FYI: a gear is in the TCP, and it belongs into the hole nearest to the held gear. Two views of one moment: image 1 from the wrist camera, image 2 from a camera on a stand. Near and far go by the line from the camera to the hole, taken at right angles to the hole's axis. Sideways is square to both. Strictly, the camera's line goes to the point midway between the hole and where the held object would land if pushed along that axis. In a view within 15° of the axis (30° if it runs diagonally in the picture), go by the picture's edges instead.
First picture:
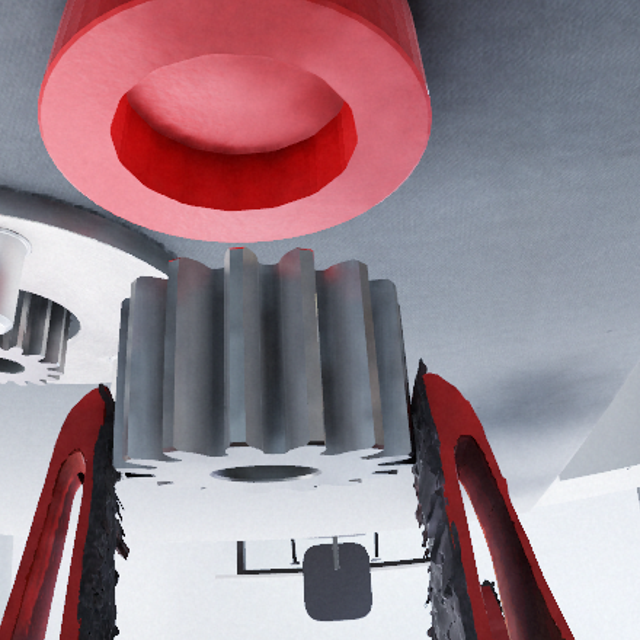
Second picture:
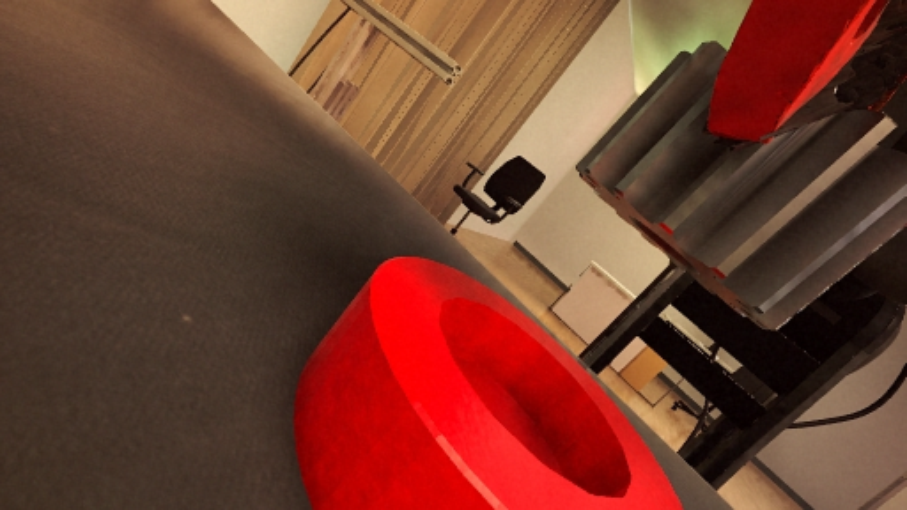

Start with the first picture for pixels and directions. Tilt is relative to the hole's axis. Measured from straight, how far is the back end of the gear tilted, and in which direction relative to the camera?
2°, away from the camera
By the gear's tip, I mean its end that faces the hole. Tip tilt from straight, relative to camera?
2° toward the camera.
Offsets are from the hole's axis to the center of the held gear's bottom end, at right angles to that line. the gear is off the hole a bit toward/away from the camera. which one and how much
toward, 2.2 mm
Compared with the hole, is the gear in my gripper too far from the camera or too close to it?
It's too close to the camera.
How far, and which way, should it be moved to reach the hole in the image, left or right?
4.8 mm left
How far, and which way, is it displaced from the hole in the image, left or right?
4.8 mm right
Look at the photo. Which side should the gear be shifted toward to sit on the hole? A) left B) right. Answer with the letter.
A
